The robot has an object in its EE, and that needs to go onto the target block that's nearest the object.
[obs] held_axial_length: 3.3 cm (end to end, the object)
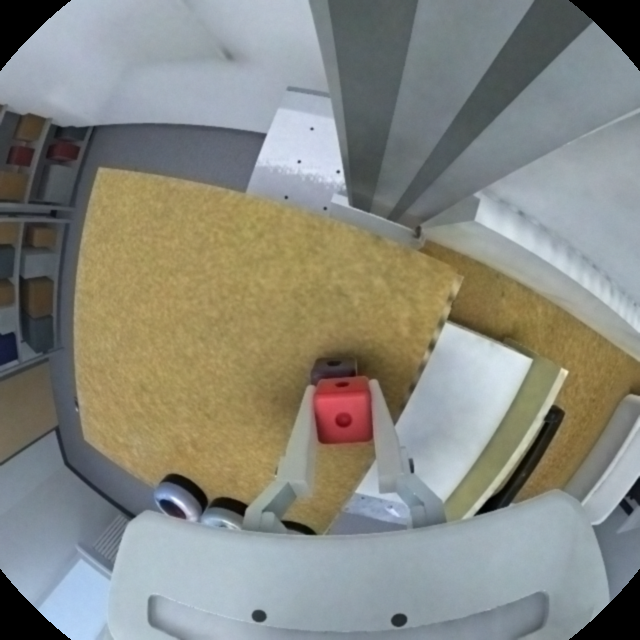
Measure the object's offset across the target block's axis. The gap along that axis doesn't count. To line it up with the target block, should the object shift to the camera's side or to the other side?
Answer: the other side
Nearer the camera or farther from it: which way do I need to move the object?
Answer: Farther from it.
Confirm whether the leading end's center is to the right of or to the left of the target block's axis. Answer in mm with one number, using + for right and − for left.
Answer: 8.6
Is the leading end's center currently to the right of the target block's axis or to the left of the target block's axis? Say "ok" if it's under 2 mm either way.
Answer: right
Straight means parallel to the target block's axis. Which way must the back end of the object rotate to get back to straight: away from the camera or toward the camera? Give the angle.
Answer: Away from the camera, 7°
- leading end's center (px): (345, 399)
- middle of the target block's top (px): (333, 392)
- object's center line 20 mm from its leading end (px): (344, 411)
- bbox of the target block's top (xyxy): [309, 371, 356, 411]
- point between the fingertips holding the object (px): (343, 392)
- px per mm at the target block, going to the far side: 1.2
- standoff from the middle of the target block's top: 15.8 mm
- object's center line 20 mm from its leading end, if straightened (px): (343, 414)
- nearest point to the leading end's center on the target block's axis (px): (332, 402)
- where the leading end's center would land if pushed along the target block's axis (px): (346, 389)
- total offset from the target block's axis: 9.4 mm
